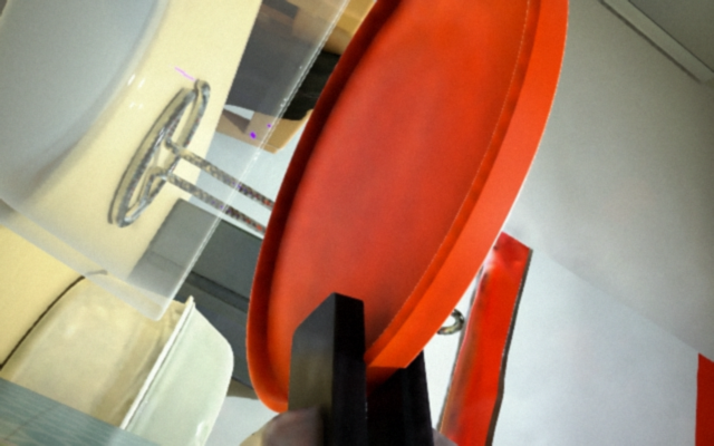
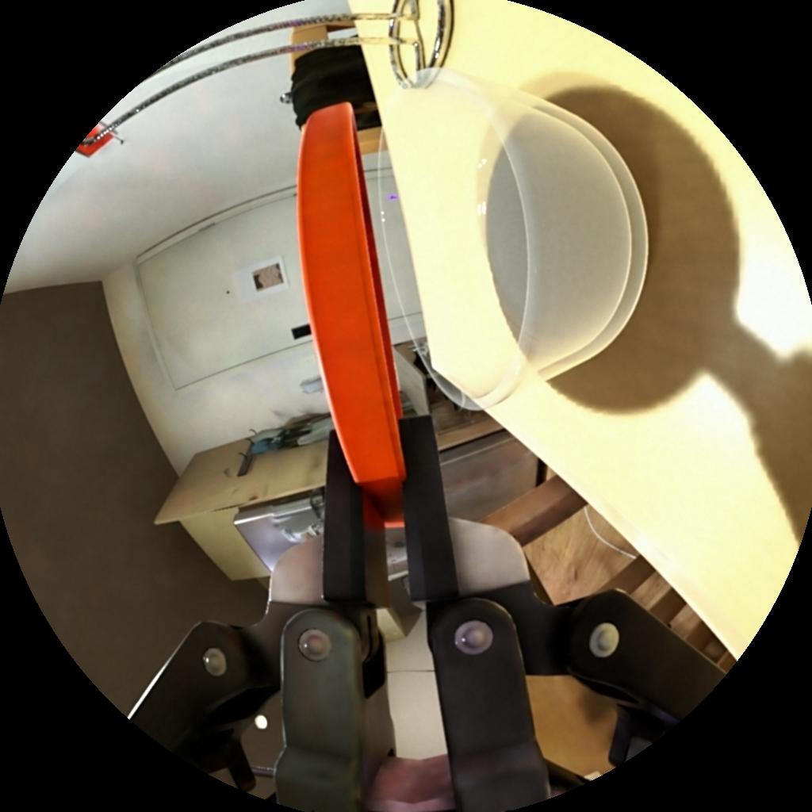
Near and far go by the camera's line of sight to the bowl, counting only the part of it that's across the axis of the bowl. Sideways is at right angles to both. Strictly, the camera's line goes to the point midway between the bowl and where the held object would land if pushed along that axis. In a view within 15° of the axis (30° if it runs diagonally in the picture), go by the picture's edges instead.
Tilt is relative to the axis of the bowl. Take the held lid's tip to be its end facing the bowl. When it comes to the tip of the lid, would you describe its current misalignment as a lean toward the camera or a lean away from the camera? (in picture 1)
Toward
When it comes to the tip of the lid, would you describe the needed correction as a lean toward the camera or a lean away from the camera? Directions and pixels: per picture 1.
Away
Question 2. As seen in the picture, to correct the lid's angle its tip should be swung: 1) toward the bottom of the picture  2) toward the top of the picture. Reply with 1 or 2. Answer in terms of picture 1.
2
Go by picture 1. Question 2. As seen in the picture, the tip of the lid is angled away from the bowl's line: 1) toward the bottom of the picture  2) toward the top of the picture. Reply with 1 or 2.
1
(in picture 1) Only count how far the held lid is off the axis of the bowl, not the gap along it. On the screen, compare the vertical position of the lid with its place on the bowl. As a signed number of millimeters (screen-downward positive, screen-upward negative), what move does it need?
+7.4 mm
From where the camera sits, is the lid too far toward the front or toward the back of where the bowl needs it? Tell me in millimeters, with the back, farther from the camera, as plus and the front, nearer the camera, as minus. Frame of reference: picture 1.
-27.1 mm
